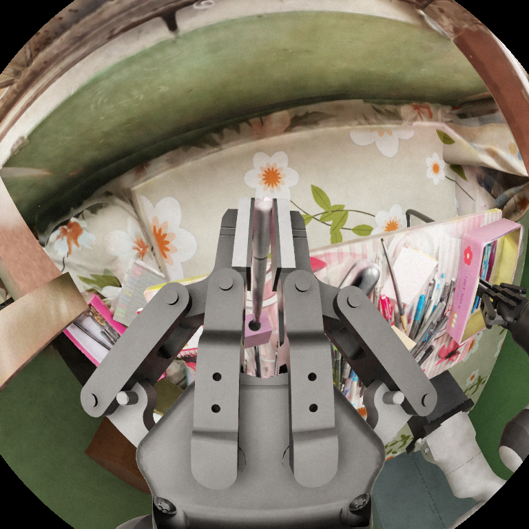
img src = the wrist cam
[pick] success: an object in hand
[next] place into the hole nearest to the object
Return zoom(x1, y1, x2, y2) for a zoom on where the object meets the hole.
zoom(220, 280, 320, 380)
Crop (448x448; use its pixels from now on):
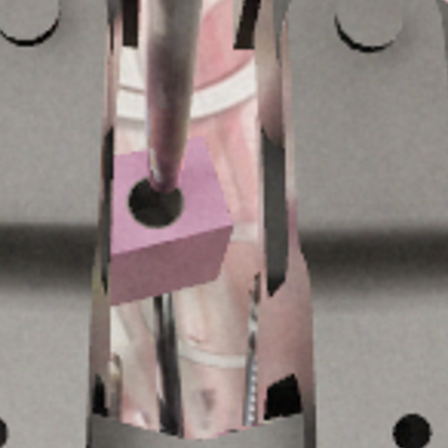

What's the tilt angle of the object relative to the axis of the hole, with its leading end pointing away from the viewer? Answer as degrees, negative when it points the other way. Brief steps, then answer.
If it were straight, the object would be seen about 24° from end-on
It's seen about 19° from end-on
Its tail end leans 24 - 19 = 5° toward the viewer, so its leading end points away from the viewer
Answer: 5

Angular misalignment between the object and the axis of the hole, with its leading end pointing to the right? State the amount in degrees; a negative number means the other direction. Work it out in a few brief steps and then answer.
Leading end at x=164, y=180
50 mm back along its center line: x=169, y=94
If it were straight, that would be at x=177, y=76
The difference has a component of 6.0 px to the left
At about 5.21 px/mm, that's 6.0 / 5.21 = 1.2 mm
Its tail end leans asin(1.2 / 50) = 1° that way, so its leading end points to the right
Answer: 1
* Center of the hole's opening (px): x=155, y=202
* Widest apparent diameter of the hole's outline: 54 px
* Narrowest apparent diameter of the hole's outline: 49 px
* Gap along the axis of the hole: 11.3 mm
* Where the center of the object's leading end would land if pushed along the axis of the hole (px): x=162, y=199
